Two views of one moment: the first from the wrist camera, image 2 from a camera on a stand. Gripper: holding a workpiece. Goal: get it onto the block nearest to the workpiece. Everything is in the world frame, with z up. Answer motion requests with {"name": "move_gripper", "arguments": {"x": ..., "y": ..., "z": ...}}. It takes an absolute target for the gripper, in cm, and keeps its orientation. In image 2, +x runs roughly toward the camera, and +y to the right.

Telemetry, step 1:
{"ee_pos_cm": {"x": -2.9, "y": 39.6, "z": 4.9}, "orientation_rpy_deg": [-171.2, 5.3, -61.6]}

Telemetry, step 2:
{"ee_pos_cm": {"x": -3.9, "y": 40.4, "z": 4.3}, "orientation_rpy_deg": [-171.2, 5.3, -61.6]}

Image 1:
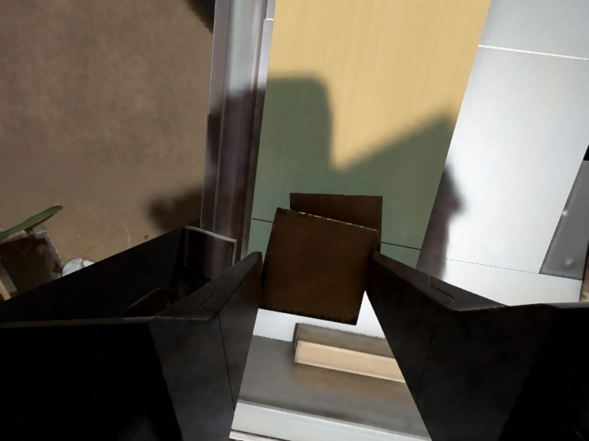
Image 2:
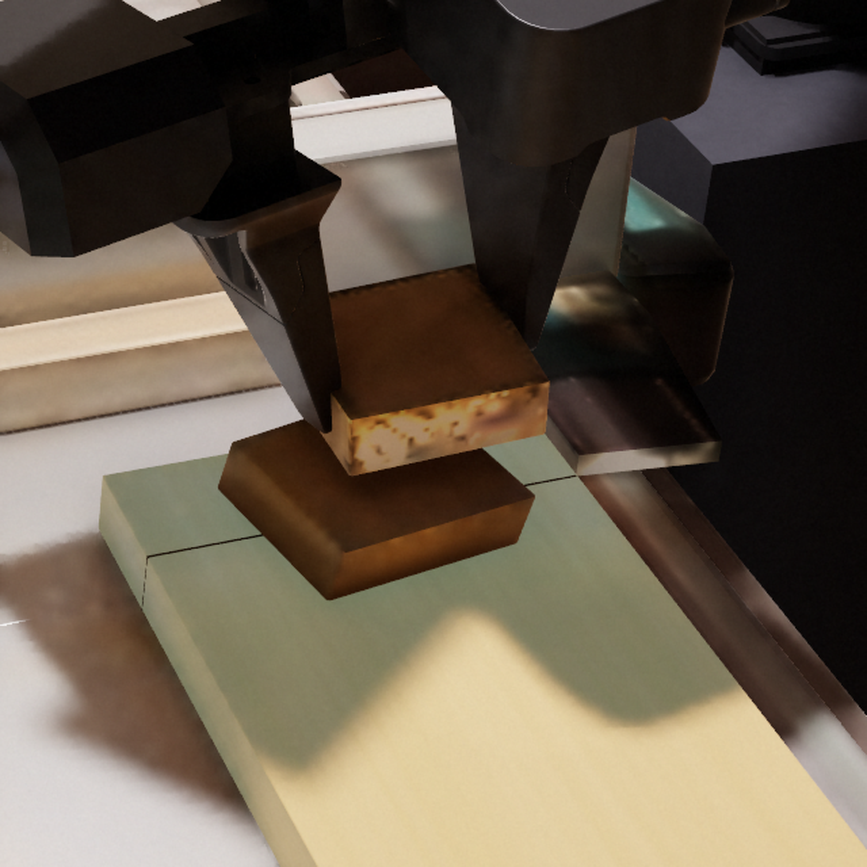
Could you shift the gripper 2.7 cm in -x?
{"name": "move_gripper", "arguments": {"x": -6.6, "y": 40.4, "z": 4.3}}
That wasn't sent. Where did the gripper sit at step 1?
{"x": -2.9, "y": 39.6, "z": 4.9}
